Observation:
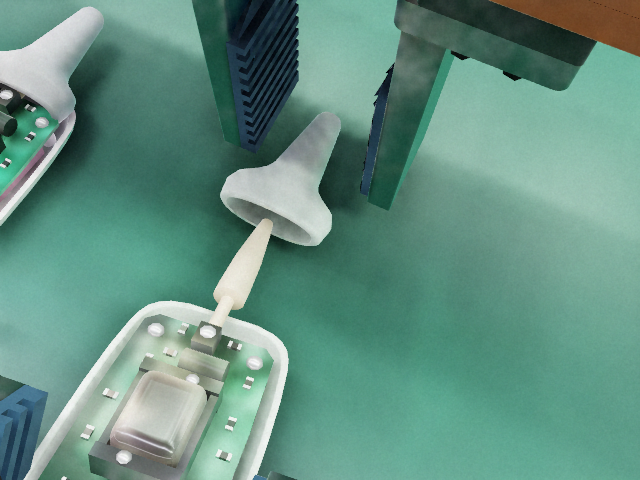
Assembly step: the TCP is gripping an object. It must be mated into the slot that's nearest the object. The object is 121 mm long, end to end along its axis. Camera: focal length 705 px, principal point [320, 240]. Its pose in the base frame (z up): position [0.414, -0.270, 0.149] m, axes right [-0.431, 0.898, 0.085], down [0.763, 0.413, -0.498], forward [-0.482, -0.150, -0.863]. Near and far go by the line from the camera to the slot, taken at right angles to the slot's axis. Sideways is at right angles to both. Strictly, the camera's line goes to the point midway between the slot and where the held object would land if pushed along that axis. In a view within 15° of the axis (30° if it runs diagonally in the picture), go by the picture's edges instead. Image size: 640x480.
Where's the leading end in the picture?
[267, 223]
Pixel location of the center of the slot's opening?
[268, 219]
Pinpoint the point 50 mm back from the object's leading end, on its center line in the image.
[176, 400]
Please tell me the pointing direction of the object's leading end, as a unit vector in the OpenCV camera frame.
[0.27, -0.64, 0.72]
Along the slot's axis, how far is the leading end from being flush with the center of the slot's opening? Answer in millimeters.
1.4 mm
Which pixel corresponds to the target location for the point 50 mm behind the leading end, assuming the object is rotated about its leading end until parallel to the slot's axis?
[146, 417]
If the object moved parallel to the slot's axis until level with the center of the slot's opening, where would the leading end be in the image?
[270, 218]
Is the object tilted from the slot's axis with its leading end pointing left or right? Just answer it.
left
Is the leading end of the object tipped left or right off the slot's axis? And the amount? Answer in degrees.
left, 3°
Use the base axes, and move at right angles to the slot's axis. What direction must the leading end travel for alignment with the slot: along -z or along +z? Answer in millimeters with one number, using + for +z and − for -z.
-0.9
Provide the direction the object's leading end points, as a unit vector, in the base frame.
[-0.95, -0.13, -0.28]
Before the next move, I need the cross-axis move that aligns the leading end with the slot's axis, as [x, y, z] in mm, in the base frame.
[0.0, -0.4, -0.9]
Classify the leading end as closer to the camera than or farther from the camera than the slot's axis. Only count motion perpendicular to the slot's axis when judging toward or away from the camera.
closer
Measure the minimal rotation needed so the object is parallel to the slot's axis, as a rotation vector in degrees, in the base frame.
[0, 16, -8]
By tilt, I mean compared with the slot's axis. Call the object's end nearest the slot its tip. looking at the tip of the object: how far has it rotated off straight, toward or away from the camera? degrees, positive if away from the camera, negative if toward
+18°
